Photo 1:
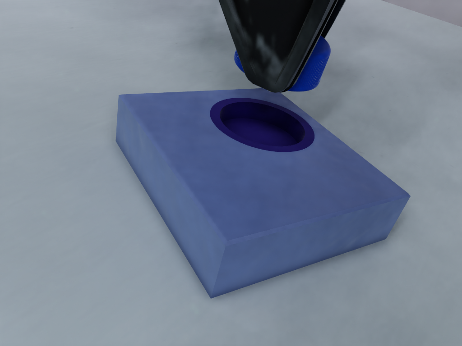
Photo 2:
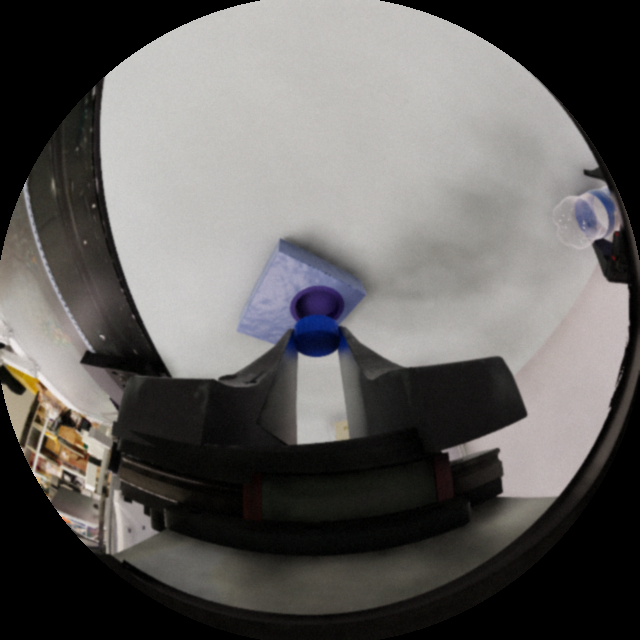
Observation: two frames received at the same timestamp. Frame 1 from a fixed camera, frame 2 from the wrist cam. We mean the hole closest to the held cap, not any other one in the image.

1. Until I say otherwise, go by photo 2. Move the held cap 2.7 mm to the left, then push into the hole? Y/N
No. That move goes the wrong way. Swing the held cap's rear end 4° to the right and 4° toward the viewer, pivoting on its leading end. Shift the held cap 2.7 mm to the right. Then guide it straight in.
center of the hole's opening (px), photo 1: [262, 122]
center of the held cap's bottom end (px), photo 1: [276, 68]
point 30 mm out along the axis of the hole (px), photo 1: [284, 45]
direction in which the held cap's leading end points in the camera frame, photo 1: [-0.24, 0.74, 0.62]
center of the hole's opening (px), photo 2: [317, 308]
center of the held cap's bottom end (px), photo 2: [316, 330]
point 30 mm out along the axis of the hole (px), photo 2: [321, 337]
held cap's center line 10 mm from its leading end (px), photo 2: [316, 342]
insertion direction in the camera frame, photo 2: [-0.10, -0.68, 0.73]
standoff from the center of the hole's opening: 22.6 mm
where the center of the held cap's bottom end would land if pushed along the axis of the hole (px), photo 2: [313, 308]
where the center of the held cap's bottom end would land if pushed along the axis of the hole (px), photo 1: [260, 125]
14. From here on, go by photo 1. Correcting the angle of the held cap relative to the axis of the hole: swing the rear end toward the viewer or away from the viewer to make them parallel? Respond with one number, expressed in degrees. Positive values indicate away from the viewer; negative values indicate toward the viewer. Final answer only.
5
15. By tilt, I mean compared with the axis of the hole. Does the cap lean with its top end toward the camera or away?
toward
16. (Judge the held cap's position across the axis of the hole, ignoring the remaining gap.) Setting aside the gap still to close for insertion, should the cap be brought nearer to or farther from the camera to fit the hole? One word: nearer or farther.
farther
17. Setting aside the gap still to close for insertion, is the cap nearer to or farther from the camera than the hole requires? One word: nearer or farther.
nearer
